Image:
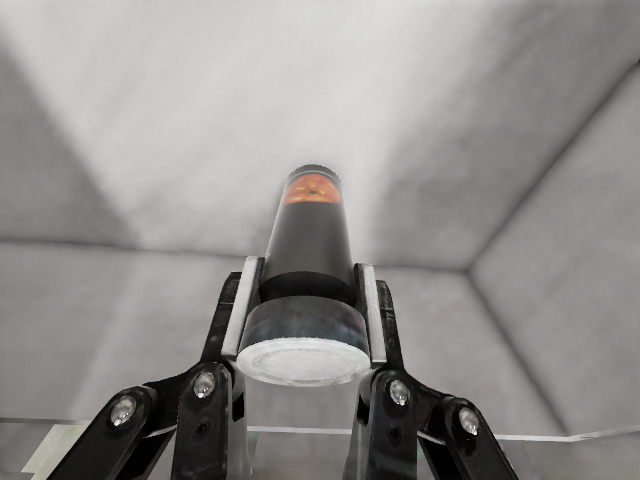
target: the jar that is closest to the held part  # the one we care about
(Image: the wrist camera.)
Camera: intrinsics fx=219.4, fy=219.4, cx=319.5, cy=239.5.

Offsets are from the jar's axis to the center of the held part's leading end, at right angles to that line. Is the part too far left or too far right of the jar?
right

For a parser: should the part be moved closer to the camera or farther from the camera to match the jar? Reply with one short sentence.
It should be moved farther from the camera.

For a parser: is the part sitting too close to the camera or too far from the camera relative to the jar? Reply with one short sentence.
It is too close to the camera.

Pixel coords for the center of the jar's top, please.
(306, 304)

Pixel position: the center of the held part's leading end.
(306, 327)

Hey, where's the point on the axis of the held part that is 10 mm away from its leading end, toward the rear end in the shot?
(304, 359)

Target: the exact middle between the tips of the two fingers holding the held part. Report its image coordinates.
(309, 265)

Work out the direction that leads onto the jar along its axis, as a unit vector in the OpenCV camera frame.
[0.02, -0.67, 0.74]

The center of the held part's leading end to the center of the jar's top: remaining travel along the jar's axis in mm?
11.3 mm

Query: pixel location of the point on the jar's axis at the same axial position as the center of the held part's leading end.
(304, 332)

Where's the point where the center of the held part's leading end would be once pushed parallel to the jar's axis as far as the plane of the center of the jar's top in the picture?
(308, 299)
